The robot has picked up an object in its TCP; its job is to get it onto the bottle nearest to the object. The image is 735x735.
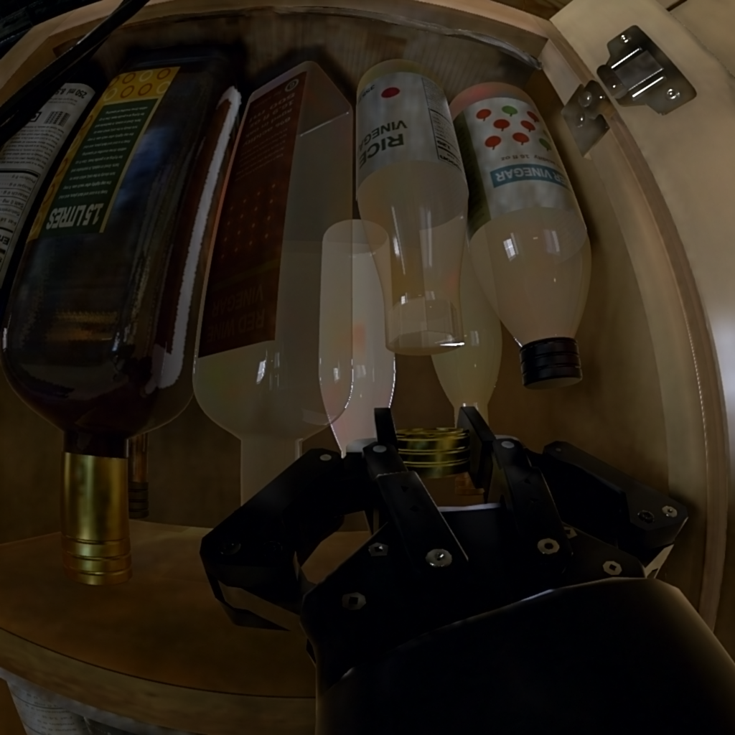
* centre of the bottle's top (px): (424, 344)
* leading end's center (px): (429, 430)
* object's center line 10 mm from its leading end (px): (430, 453)
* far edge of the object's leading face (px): (429, 428)
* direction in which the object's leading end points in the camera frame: [-0.02, -0.99, 0.11]
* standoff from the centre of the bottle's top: 33.6 mm
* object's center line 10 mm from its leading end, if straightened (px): (430, 453)
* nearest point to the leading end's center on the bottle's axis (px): (429, 427)
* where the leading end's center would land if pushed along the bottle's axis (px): (425, 354)
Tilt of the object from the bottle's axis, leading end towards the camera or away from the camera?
towards
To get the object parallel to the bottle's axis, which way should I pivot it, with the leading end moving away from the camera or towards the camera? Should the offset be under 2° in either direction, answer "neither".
away
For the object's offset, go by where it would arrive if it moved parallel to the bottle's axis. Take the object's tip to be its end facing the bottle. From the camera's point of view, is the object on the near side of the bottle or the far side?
The far side.
